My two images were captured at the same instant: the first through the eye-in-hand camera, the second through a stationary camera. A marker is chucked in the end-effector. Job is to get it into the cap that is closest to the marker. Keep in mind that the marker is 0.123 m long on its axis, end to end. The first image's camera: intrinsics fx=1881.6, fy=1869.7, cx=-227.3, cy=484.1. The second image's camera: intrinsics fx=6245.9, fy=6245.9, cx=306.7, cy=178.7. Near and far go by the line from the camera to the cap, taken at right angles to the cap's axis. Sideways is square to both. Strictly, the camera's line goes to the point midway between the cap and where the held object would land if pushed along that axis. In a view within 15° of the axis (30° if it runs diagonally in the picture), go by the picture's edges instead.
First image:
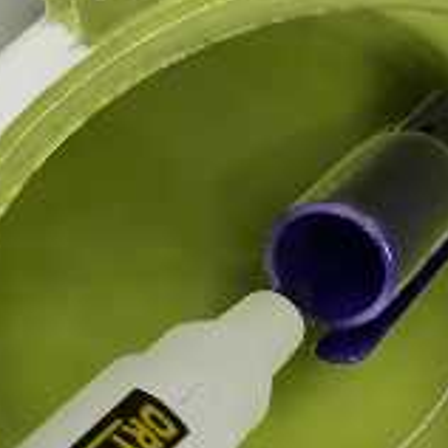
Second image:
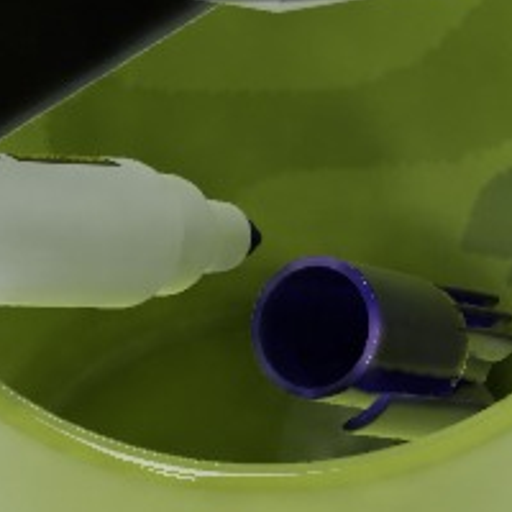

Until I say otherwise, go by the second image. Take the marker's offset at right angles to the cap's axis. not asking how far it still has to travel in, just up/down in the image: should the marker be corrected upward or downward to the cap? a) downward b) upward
a
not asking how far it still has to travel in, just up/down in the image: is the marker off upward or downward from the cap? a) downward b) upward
b
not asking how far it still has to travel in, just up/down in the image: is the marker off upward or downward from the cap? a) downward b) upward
b
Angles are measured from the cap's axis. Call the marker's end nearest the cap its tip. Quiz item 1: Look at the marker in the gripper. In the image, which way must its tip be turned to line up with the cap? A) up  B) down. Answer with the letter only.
B
